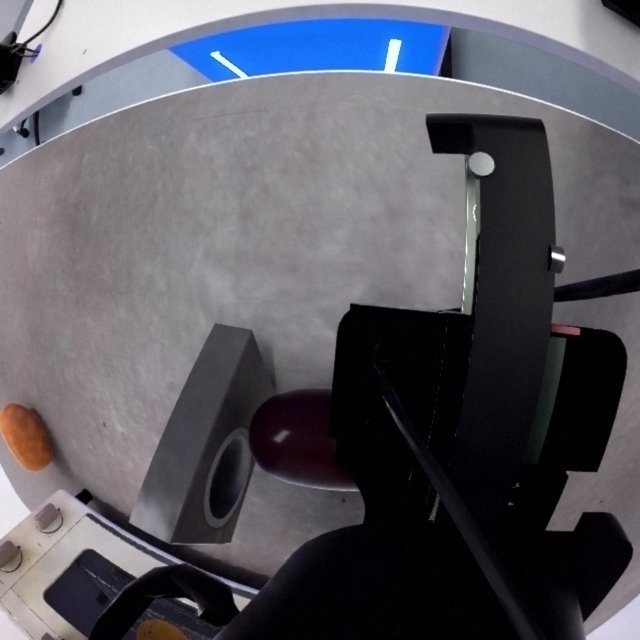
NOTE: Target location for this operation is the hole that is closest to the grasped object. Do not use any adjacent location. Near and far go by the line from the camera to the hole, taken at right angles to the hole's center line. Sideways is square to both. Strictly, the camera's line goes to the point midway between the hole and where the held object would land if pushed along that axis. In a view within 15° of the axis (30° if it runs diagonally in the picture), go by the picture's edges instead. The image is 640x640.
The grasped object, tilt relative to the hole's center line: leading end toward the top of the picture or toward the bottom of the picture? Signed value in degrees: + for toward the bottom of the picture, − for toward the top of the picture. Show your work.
Leading end at [251, 430]
30 mm back along its center line: [319, 440]
If it were straight, that would be at [318, 445]
The difference has a component of 5.7 px toward the top of the picture
At about 2.33 px/mm, that's 5.7 / 2.33 = 2.4 mm
Its tail end leans asin(2.4 / 30) = 5° that way, so its leading end points toward the bottom of the picture
So: 5

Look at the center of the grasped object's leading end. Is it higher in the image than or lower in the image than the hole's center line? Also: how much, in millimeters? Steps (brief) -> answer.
Leading end at [251, 430], hole at [230, 478]
Gap along the axis ≈ 4.1 mm
Pushed straight in, it lands at [242, 427]
Its miss has a component of 52.1 px toward the top of the picture
Scale that way ≈ 2.21 px/mm
Offset = 52.1 / 2.21 = 23.6 mm
So: higher, 23.6 mm

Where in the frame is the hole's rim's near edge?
[212, 476]

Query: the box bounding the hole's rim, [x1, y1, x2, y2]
[209, 436, 248, 519]

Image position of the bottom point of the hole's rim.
[220, 519]

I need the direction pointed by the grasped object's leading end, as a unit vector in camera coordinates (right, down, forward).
[-0.99, -0.08, 0.14]

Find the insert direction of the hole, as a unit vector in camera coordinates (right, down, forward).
[-0.97, -0.15, 0.17]

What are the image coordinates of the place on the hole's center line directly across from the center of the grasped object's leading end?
[239, 481]
